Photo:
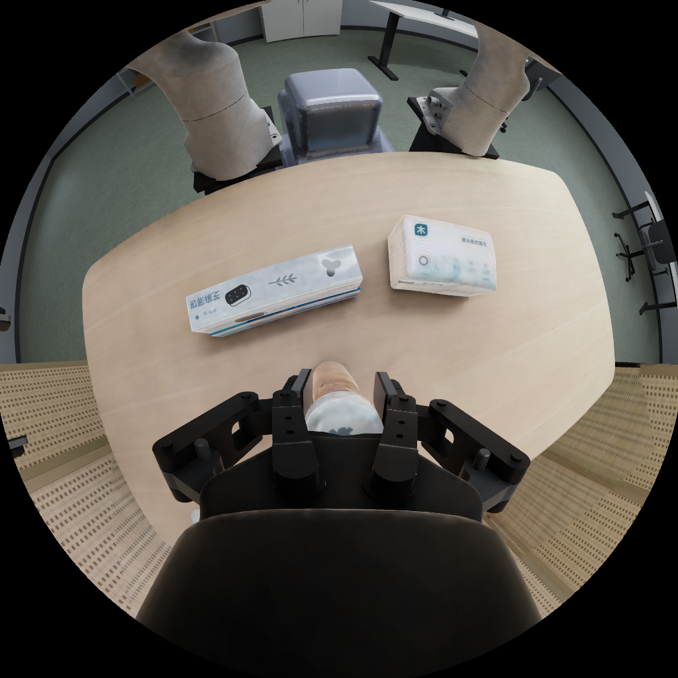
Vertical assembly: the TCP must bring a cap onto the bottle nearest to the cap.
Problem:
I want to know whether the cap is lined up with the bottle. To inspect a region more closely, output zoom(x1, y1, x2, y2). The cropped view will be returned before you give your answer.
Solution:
zoom(250, 320, 420, 490)
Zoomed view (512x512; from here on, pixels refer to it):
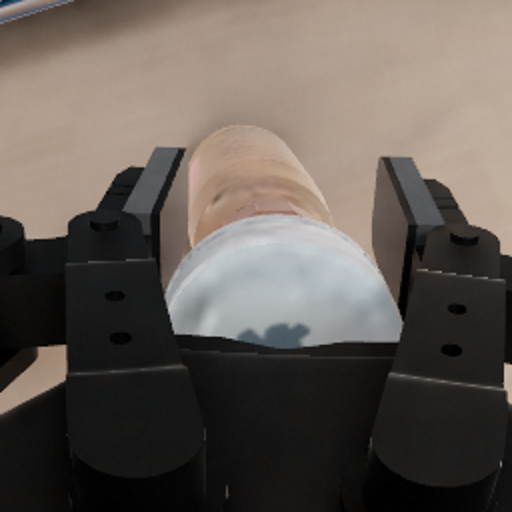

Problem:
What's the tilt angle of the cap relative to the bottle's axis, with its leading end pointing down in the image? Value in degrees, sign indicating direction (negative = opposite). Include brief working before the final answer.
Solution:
Leading end at [277, 325]
10 mm back along its center line: [278, 343]
If it were straight, that would be at [281, 345]
The difference has a component of 1.6 px up in the image
At about 5.54 px/mm, that's 1.6 / 5.54 = 0.3 mm
Its rear end leans asin(0.3 / 10) = 2° that way, so its leading end points down in the image
So: 2

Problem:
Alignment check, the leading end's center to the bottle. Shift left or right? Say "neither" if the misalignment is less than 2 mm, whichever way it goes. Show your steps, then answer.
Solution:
Leading end at [277, 325], bottle at [274, 272]
Gap along the axis ≈ 64.3 mm
Pushed straight on, it lands at [260, 243]
Its miss has a component of 14.3 px left
Scale that way ≈ 3.78 px/mm
Offset = 14.3 / 3.78 = 3.8 mm
So: right

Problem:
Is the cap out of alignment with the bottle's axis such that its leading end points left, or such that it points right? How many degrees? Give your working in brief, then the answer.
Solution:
Leading end at [277, 325]
10 mm back along its center line: [278, 343]
If it were straight, that would be at [281, 345]
The difference has a component of 2.7 px left
At about 6.12 px/mm, that's 2.7 / 6.12 = 0.4 mm
Its rear end leans asin(0.4 / 10) = 2° that way, so its leading end points right
So: 2° right

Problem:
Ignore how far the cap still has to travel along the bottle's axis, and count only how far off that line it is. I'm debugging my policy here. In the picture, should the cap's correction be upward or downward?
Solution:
Downward
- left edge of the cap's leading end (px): [161, 323]
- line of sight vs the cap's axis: 18°
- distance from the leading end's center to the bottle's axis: 9.1 mm
